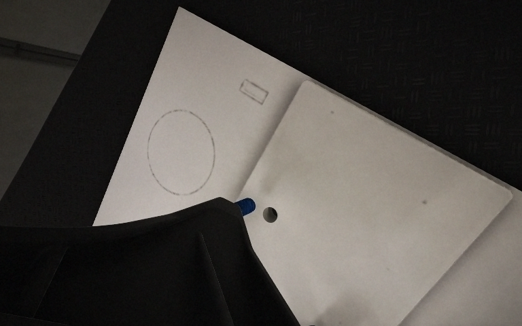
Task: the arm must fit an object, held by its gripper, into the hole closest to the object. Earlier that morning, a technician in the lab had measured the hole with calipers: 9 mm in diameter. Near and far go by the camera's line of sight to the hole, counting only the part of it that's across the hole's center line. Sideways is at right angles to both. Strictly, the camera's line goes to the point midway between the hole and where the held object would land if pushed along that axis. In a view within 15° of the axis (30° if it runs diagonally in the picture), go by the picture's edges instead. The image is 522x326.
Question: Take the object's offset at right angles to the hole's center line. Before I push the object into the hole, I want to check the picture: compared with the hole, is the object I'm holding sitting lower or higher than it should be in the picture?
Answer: higher

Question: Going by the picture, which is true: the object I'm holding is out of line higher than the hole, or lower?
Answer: higher

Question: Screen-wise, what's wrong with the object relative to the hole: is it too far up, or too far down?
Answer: It's too far up on the screen.

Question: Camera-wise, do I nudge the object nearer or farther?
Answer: nearer
